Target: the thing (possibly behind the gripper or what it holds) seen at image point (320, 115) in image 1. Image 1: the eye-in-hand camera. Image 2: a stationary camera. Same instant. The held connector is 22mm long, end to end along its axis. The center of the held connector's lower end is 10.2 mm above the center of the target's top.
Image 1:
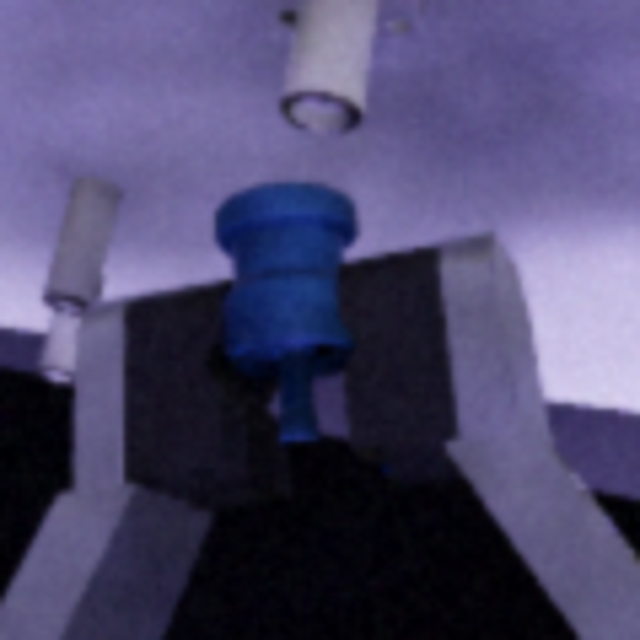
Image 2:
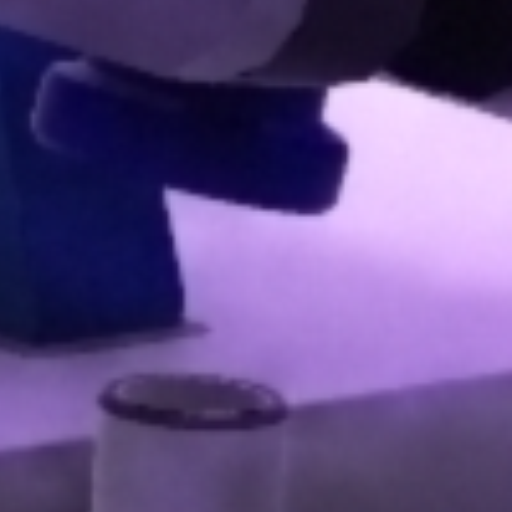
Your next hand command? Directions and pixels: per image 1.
Tilt the held connector's tail end 12 deg to the left, pivoting on its leading end. Move the held connector 1.9 mm to the right and 0.8 mm nearer to the camera. Then push it straight on.
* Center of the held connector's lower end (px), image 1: [285, 209]
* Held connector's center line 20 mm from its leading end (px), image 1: [298, 421]
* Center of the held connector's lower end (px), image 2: [181, 175]
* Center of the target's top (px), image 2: [193, 394]
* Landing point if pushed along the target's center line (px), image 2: [166, 402]
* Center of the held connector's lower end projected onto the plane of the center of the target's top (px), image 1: [301, 116]
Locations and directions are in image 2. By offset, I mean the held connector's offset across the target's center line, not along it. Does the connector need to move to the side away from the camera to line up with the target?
Yes
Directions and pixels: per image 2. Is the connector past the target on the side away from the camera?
No
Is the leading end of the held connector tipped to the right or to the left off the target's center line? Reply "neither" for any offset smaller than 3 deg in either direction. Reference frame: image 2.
Left
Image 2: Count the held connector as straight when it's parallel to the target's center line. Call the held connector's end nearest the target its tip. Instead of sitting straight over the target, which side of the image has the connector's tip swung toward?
Left
